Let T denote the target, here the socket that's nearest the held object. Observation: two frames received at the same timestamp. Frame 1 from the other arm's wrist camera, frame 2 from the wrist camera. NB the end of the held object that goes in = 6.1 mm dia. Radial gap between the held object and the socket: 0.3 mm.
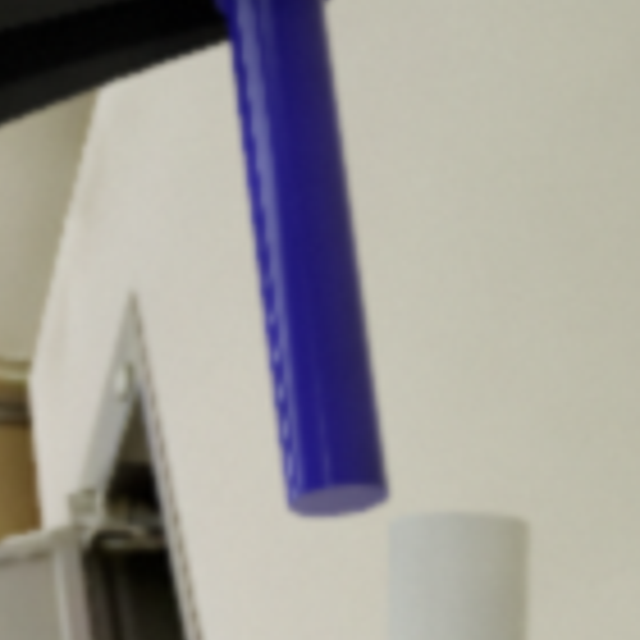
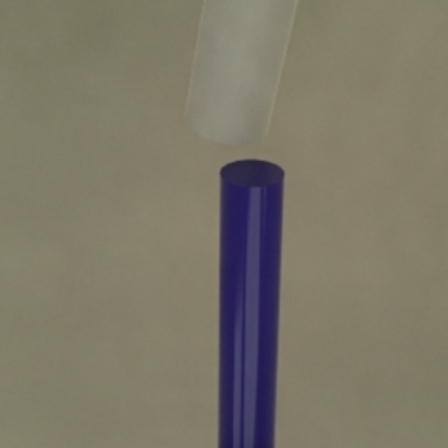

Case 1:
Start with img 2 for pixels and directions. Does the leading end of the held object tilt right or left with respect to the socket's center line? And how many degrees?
left, 10°

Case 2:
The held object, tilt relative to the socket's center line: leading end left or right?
left

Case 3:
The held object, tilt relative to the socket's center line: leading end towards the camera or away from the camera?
away

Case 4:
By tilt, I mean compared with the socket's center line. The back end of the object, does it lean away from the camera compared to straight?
No

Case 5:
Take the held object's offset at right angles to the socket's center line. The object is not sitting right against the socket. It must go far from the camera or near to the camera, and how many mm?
Far from the camera, by 6.2 mm.

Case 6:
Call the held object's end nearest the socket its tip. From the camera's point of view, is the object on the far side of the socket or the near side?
The near side
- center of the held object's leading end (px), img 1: (339, 501)
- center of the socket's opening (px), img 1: (459, 523)
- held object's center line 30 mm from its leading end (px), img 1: (283, 71)
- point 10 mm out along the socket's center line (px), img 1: (462, 358)
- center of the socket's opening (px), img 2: (226, 123)
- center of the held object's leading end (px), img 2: (252, 173)
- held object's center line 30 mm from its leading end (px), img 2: (246, 421)
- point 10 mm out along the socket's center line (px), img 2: (209, 207)
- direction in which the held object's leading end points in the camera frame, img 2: [0.03, -0.86, -0.50]
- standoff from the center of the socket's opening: 1.2 mm
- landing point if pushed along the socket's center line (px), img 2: (254, 161)
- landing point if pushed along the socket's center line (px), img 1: (338, 522)

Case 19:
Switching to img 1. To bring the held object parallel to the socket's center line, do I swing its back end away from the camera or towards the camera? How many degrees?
towards, 7°

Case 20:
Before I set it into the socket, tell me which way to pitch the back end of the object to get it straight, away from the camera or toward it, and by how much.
Toward the camera by 7°
